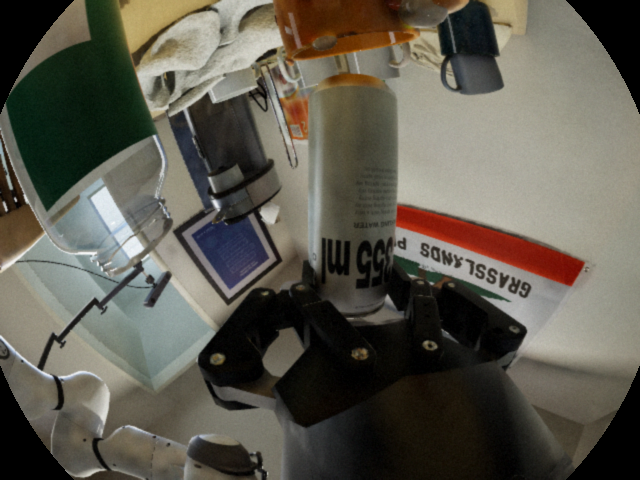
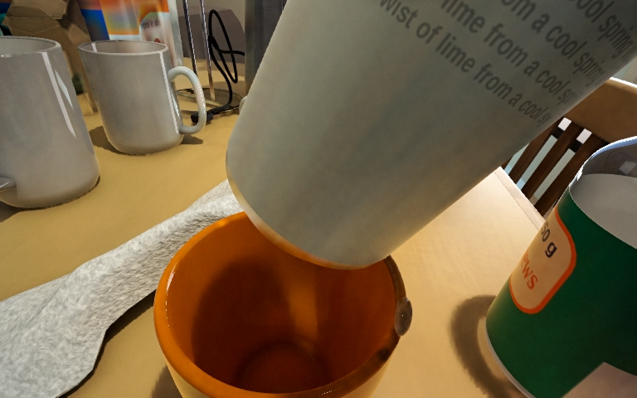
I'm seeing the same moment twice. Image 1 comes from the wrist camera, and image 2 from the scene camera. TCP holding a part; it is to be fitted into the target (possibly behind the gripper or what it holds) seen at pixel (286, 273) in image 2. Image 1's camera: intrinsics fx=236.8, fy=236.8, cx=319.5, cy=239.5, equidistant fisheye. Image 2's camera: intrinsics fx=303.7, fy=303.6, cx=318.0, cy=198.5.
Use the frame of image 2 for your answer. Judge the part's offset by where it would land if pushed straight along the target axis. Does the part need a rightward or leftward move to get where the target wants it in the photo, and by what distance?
Leftward, 5.4 mm

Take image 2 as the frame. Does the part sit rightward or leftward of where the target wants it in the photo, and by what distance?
Rightward, 5.4 mm

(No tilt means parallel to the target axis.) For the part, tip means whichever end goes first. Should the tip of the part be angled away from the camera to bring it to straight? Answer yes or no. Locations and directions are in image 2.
no

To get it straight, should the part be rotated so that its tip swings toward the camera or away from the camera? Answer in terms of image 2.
Toward the camera

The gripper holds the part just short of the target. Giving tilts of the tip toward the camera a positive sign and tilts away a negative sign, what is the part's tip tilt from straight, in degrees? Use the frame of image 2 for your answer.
-10.1°

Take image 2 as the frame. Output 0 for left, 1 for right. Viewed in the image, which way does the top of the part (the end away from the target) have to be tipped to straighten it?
0

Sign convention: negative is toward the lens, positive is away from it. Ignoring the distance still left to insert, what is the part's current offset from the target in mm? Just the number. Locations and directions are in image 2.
5.3
